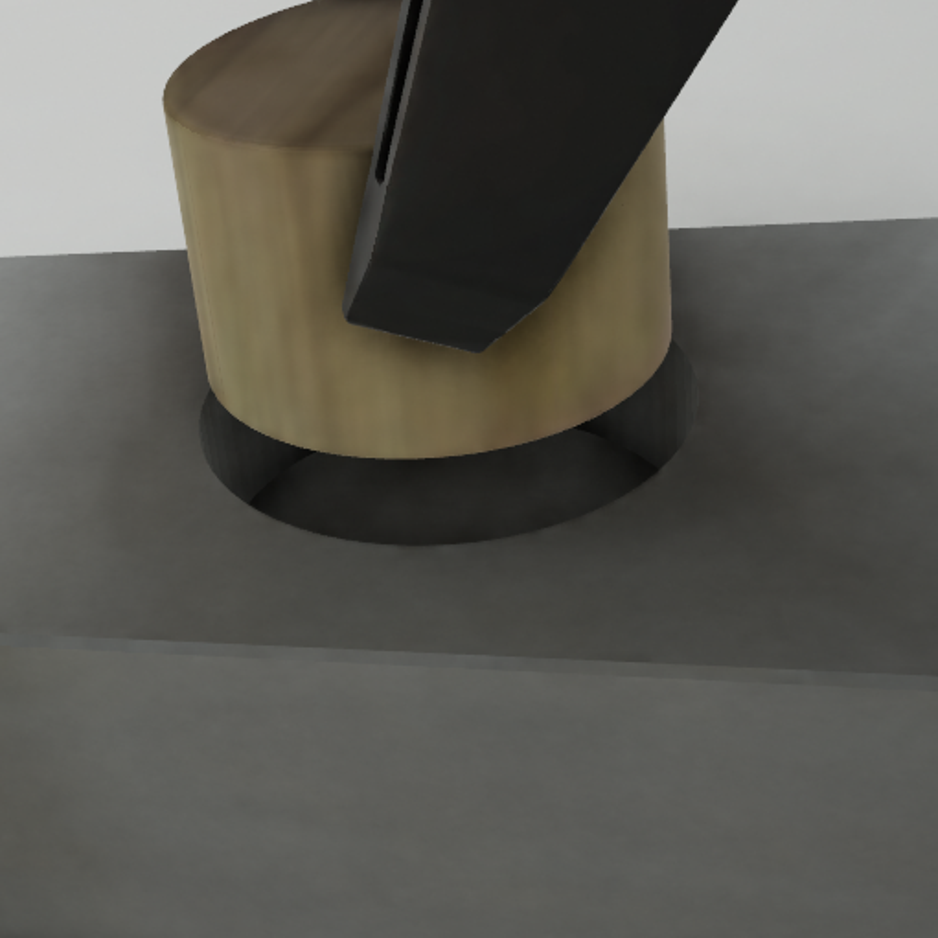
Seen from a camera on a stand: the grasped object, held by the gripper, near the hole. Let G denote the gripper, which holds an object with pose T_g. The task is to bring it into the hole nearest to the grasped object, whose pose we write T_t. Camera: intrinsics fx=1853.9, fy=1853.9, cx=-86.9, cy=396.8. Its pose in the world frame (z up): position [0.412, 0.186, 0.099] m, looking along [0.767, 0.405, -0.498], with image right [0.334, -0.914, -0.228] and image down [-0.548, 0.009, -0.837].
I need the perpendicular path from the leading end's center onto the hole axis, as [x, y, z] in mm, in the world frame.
[0.5, 0.0, 0.0]

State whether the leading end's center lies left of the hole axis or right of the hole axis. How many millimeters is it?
0 mm

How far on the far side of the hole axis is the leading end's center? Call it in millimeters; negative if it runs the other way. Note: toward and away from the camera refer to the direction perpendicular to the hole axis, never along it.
0

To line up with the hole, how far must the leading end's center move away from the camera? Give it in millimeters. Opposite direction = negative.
0

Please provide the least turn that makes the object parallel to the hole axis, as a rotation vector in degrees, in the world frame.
[0, -3, 0]

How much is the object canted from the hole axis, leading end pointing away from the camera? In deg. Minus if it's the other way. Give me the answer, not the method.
-3

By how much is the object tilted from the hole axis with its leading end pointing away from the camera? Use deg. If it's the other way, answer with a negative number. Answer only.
-3

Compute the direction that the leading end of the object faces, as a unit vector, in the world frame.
[-0.06, -0.01, -1.00]

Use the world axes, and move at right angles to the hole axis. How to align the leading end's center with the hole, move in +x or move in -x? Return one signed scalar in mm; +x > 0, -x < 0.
0
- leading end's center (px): [431, 344]
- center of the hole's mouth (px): [438, 399]
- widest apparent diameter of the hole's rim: 501 px
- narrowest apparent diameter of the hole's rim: 262 px
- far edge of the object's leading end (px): [421, 250]
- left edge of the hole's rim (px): [199, 422]
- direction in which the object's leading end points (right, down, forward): [0.22, 0.87, 0.45]
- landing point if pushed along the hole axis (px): [437, 403]
